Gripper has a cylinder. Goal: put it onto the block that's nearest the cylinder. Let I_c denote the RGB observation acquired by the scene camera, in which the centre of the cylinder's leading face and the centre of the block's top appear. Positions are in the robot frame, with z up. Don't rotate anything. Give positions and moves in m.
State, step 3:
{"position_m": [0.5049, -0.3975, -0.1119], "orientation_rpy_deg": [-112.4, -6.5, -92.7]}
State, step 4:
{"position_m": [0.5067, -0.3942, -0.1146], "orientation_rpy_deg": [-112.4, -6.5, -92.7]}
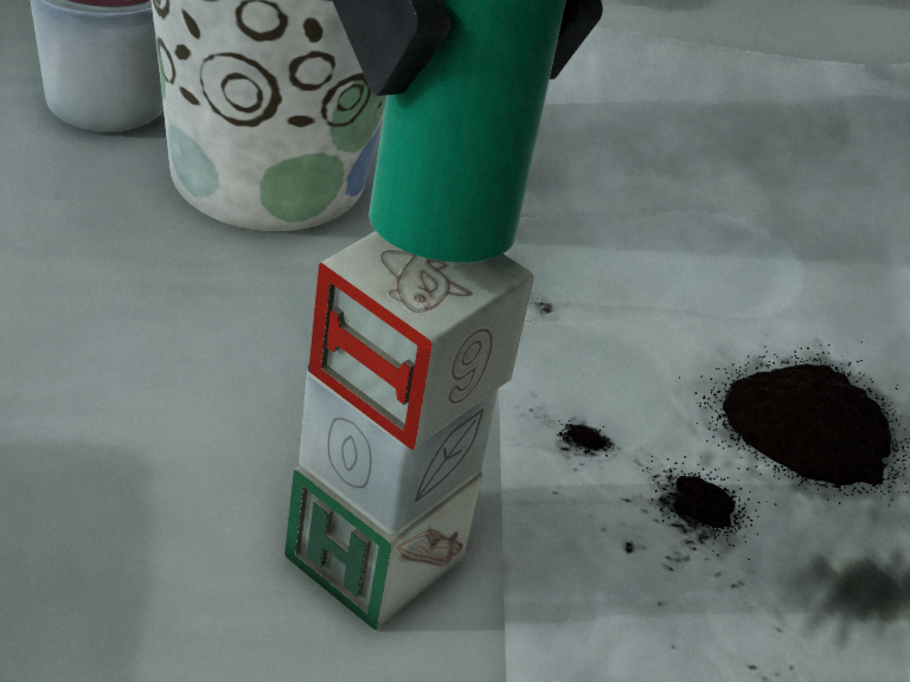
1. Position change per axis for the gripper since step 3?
[0.0018, 0.0033, -0.0027]
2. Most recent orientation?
[-112.4, -6.5, -92.7]
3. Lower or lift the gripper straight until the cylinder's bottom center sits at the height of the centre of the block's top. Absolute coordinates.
[0.5067, -0.3942, -0.1226]
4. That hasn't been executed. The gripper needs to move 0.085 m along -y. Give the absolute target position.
[0.5067, -0.4792, -0.1146]
